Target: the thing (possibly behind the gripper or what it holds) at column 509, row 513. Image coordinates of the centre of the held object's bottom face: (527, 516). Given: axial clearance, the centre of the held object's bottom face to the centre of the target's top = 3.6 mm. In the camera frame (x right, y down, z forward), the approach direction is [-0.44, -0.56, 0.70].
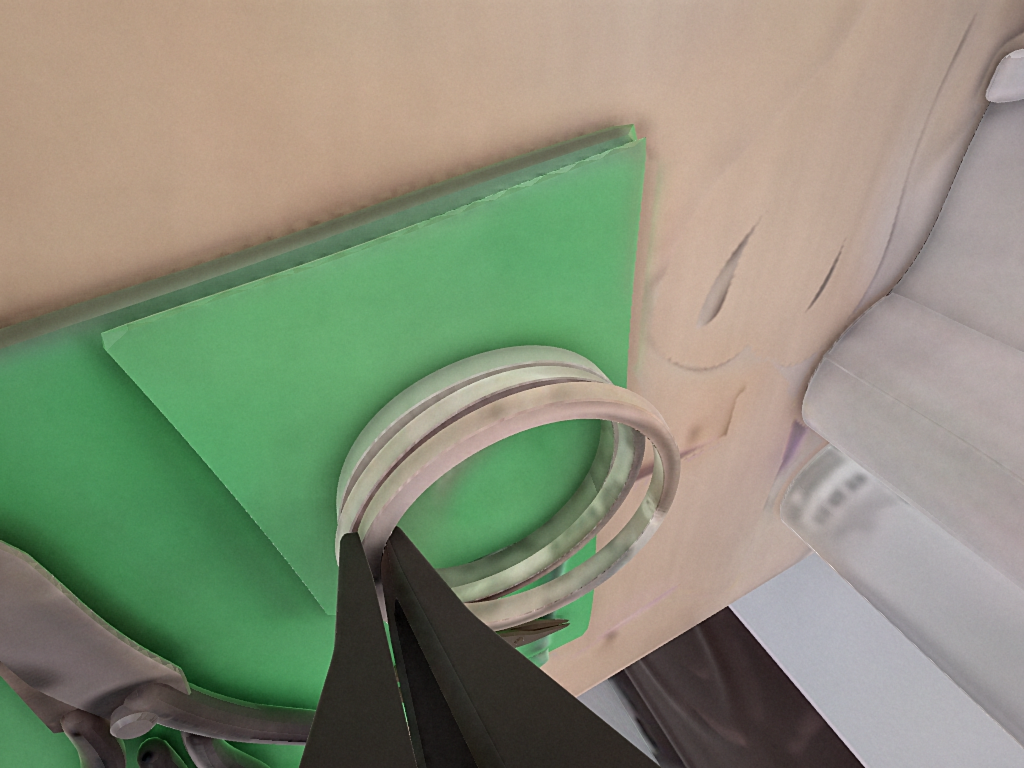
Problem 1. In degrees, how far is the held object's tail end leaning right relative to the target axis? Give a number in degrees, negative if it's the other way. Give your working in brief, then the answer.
Leading end at (527, 516)
10 mm back along its center line: (543, 547)
If it were straight, that would be at (546, 546)
The difference has a component of 3.4 px left
At about 4.1 px/mm, that's 3.4 / 4.1 = 0.8 mm
Its tail end leans asin(0.8 / 10) = 5° that way, so its leading end points right
Answer: -5
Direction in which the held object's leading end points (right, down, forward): [-0.37, -0.60, 0.70]
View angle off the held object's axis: 57°
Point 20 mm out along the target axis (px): (547, 574)
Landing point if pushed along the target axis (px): (520, 506)
